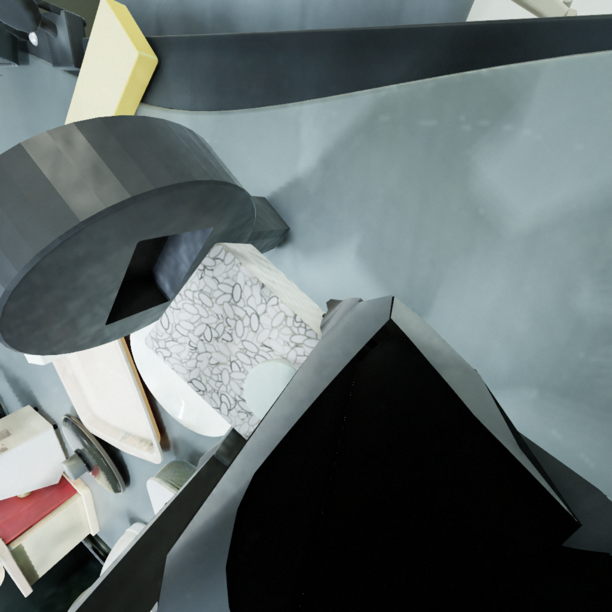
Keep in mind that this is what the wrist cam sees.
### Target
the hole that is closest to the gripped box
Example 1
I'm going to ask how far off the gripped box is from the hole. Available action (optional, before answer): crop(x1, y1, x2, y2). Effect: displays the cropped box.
crop(0, 140, 340, 480)
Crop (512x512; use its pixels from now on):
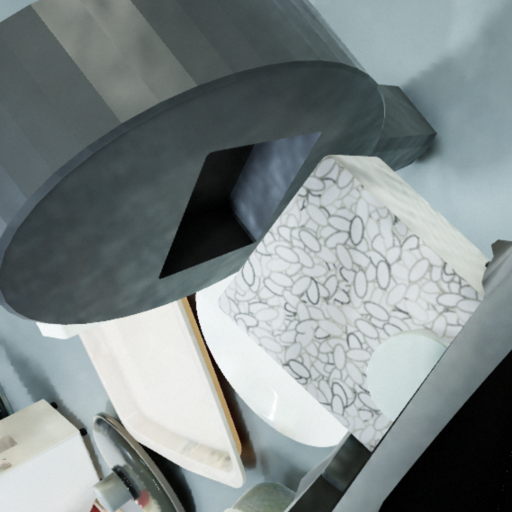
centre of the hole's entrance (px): (237, 207)
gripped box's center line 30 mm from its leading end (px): (409, 328)
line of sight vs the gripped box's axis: 72°
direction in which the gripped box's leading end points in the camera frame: [-0.73, -0.68, 0.03]
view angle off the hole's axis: 67°
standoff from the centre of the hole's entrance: 8.8 mm
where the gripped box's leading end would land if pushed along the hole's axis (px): (272, 190)
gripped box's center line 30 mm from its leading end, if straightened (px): (392, 344)
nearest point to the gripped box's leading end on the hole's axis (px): (265, 243)
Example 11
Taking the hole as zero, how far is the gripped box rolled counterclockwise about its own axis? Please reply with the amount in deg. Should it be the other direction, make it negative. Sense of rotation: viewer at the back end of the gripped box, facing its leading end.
-22
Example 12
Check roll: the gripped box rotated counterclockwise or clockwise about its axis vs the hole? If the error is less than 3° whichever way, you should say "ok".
clockwise
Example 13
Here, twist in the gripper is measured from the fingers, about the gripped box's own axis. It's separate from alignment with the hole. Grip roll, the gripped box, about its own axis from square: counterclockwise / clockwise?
clockwise
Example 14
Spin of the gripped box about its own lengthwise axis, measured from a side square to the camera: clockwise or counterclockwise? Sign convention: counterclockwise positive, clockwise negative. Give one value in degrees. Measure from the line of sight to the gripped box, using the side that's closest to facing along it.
27
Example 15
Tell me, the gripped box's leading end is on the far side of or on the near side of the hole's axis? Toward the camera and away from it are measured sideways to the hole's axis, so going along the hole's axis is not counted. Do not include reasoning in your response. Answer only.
far side
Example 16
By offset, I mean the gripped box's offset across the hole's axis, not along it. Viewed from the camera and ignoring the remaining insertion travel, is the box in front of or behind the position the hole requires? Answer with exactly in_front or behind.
behind
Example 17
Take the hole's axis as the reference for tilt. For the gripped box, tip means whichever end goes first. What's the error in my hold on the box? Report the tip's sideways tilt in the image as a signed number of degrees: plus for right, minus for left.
-8°
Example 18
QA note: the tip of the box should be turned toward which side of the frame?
Right
